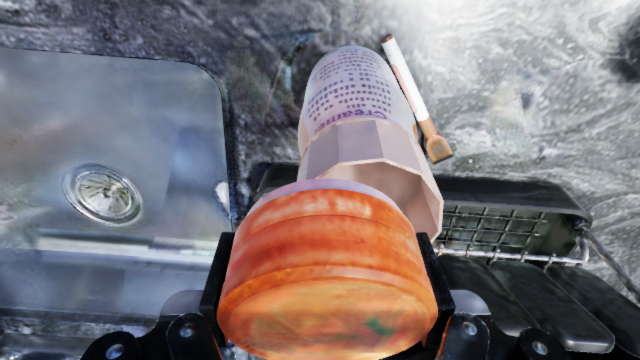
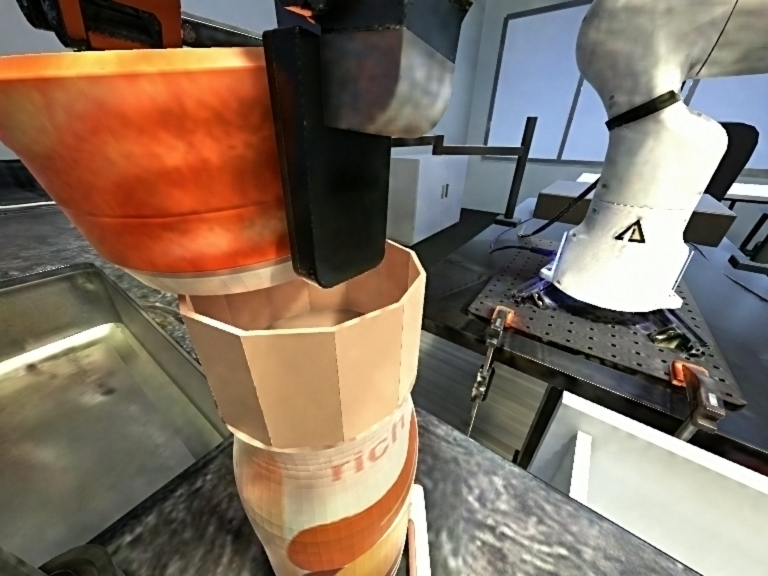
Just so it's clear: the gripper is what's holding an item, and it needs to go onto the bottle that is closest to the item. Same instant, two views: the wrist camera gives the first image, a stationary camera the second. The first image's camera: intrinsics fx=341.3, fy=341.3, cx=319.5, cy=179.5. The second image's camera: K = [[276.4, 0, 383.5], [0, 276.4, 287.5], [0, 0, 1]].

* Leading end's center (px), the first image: [324, 236]
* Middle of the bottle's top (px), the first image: [366, 222]
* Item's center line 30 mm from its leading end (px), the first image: [326, 306]
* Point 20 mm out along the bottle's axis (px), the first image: [370, 257]
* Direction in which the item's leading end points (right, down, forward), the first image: [-0.02, -0.70, 0.72]
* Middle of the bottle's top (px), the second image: [311, 264]
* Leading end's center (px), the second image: [264, 224]
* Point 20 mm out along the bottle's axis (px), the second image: [302, 191]
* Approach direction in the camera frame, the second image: [-0.01, 0.88, 0.48]
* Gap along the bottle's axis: 8.6 mm
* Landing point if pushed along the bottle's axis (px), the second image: [269, 251]
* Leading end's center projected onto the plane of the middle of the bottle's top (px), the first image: [324, 222]
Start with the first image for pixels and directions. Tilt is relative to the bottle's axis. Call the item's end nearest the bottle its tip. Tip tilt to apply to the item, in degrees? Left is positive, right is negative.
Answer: -2°
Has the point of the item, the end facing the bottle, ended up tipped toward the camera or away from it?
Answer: Toward the camera
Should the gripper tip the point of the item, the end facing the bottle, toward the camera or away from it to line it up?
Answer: Away from it
